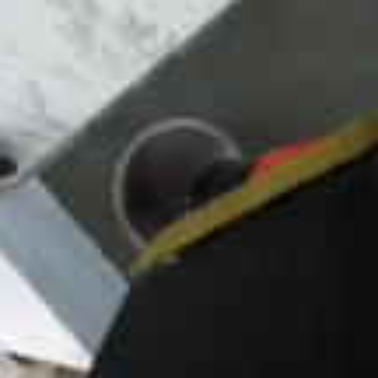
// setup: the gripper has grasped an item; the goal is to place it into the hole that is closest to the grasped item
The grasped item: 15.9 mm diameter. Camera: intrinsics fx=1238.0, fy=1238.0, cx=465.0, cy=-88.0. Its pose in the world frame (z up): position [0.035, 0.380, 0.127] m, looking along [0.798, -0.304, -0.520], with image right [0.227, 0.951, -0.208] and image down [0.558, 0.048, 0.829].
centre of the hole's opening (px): x=185, y=190
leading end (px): x=226, y=209
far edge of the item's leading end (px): x=266, y=191
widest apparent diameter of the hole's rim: 132 px
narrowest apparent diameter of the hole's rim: 124 px
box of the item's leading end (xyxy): [181, 160, 270, 260]
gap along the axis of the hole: 0.97 cm
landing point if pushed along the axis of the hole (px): x=203, y=219
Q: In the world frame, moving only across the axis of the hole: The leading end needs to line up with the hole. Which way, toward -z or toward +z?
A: -z
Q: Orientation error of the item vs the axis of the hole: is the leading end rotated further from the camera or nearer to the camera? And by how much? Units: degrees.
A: nearer, 5°
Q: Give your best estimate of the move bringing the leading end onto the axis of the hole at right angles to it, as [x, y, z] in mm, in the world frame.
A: [-3.4, -3.1, -3.2]
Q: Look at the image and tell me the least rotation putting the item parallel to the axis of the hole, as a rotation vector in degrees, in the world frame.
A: [1, 1, 5]
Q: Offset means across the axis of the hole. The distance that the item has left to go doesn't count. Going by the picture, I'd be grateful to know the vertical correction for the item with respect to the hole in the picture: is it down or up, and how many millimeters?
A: Up, 5.5 mm
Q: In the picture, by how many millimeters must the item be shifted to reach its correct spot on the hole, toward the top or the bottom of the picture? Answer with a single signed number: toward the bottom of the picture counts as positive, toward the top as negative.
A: -5.5 mm
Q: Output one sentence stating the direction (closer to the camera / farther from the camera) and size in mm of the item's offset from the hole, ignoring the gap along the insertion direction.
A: The item is 1.2 mm farther from the camera.
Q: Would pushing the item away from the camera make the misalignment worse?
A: Yes
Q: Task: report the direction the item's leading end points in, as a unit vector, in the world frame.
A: [0.61, -0.79, 0.03]
